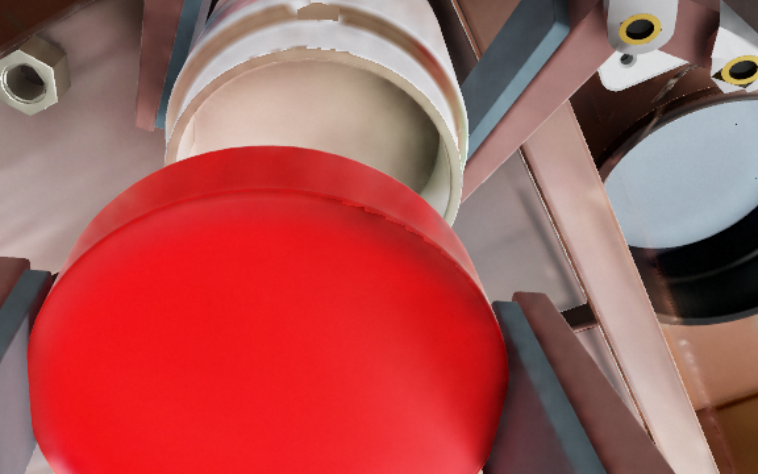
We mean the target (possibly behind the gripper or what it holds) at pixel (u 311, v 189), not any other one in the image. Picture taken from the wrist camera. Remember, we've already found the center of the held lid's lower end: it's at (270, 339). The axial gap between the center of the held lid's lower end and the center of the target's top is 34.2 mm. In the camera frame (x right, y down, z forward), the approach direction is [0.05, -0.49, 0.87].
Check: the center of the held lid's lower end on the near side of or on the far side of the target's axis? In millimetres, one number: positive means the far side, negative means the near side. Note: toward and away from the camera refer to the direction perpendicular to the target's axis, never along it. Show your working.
Leading end at (270, 339), target at (311, 189)
Gap along the axis ≈ 34.2 mm
Pushed straight on, it lands at (289, 199)
Its miss has a component of 12.4 px to the far side
Scale that way ≈ 4.95 px/mm
Offset = 12.4 / 4.95 = 2.5 mm
=> 2.5
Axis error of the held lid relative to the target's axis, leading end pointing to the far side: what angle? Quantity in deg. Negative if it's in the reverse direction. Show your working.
If it were straight, the held lid would be seen about 44° from end-on
It's seen about 38° from end-on
Its back end leans 44 - 38 = 6° to the near side, so its leading end points to the far side
=> 6
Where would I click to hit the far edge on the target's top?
(298, 304)
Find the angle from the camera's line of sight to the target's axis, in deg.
32°
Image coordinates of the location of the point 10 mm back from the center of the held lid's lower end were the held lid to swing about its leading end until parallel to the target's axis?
(262, 398)
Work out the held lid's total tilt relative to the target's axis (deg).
7°
